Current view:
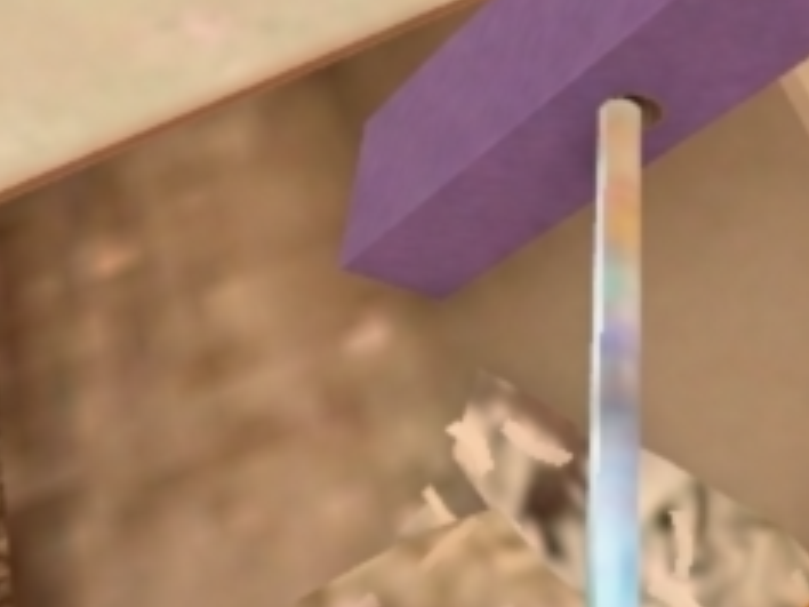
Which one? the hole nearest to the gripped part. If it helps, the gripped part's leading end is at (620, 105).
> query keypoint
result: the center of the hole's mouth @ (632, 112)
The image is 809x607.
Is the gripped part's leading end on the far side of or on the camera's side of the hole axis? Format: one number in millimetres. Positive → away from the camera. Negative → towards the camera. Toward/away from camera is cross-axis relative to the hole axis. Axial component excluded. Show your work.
Leading end at (620, 105), hole at (632, 112)
Gap along the axis ≈ 0.6 mm
Pushed straight in, it lands at (620, 102)
Its miss has a component of 10.1 px towards the camera
Scale that way ≈ 3.61 px/mm
Offset = 10.1 / 3.61 = 2.8 mm
Answer: -2.8

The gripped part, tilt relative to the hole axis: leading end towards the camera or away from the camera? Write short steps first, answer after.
Leading end at (620, 105)
50 mm back along its center line: (615, 409)
If it were straight, that would be at (609, 430)
The difference has a component of 17.2 px towards the camera
At about 2.59 px/mm, that's 17.2 / 2.59 = 6.6 mm
Its rear end leans asin(6.6 / 50) = 8° that way, so its leading end points away from the camera
Answer: away

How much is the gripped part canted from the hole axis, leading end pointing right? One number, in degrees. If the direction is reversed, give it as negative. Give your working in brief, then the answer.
Leading end at (620, 105)
50 mm back along its center line: (615, 409)
If it were straight, that would be at (609, 430)
The difference has a component of 5.3 px right
At about 8.0 px/mm, that's 5.3 / 8.0 = 0.7 mm
Its rear end leans asin(0.7 / 50) = 1° that way, so its leading end points left
Answer: -1
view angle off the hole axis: 56°
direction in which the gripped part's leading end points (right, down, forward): [0.04, -0.74, 0.67]
